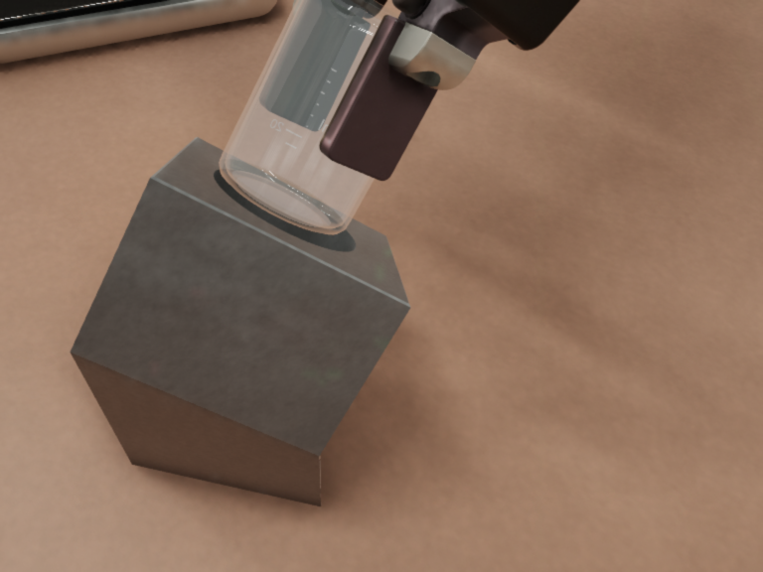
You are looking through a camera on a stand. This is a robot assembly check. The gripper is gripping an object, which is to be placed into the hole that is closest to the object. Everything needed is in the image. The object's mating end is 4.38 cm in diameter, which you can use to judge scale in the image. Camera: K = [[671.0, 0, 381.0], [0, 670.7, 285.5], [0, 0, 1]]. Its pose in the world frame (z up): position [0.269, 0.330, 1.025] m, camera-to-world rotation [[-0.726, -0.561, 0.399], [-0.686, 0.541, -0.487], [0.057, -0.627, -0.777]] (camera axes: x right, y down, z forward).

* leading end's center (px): (279, 203)
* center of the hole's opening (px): (287, 209)
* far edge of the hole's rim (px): (294, 194)
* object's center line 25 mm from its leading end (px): (317, 131)
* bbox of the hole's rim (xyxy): [214, 169, 355, 251]
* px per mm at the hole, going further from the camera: 0.8

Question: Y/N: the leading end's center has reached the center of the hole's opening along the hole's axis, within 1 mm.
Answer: yes
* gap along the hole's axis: 0 mm
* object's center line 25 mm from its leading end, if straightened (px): (317, 131)
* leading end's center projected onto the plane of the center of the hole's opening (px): (279, 203)

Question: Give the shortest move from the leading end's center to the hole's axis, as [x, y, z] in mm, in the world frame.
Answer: [-3.1, -0.5, -0.4]

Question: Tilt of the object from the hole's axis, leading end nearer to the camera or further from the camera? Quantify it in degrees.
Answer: 0.8° nearer

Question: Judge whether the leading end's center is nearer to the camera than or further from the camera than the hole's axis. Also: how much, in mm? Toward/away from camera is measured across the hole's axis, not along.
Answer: 1 mm further

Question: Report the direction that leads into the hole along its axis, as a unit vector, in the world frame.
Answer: [0.00, 0.66, -0.76]
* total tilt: 0.9°
